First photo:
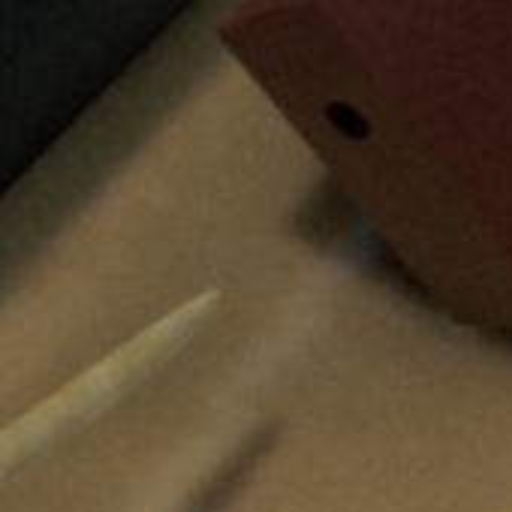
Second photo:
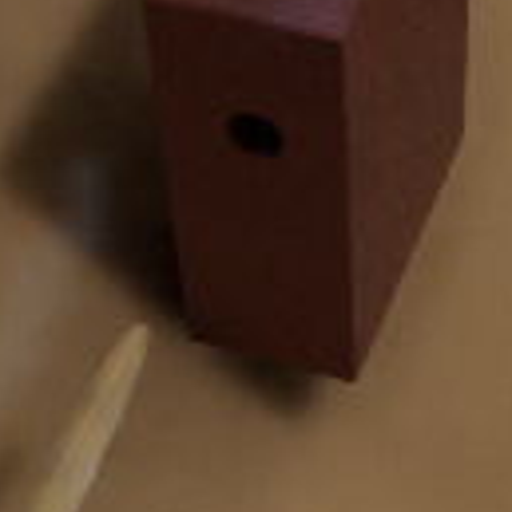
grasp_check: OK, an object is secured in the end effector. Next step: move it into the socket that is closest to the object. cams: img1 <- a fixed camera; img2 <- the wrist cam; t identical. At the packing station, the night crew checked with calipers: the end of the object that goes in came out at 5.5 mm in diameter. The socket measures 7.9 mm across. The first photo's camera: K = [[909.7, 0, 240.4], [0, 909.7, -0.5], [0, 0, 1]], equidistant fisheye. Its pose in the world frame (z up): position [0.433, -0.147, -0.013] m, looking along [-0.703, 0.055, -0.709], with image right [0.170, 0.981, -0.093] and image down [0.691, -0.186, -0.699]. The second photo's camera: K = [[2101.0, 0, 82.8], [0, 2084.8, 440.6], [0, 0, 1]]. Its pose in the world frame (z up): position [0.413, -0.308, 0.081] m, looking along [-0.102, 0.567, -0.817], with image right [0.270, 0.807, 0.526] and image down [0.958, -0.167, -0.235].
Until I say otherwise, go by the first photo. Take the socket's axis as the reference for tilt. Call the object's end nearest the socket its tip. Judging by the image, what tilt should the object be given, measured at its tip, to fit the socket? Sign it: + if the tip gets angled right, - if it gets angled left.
-11°
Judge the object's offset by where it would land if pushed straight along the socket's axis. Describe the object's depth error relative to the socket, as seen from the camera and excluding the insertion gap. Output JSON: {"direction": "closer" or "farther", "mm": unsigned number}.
{"direction": "farther", "mm": 4.0}
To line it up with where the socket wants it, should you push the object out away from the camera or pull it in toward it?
Pull in
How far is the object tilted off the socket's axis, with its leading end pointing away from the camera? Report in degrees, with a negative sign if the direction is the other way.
12
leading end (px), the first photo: (220, 294)
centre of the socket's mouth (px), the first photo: (347, 120)
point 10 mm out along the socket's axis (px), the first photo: (310, 167)
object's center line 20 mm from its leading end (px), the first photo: (113, 377)
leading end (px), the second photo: (141, 328)
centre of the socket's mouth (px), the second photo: (255, 135)
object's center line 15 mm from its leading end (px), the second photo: (104, 402)
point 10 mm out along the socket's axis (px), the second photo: (227, 189)
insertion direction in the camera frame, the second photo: [0.40, -0.78, 0.48]
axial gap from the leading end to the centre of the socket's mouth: 32.4 mm
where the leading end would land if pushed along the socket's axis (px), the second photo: (235, 145)
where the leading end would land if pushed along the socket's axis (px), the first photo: (346, 136)
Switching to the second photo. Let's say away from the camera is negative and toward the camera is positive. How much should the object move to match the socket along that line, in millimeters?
+3.8 mm
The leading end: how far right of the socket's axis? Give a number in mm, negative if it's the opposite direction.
-1.7
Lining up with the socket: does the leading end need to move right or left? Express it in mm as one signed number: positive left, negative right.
-1.7
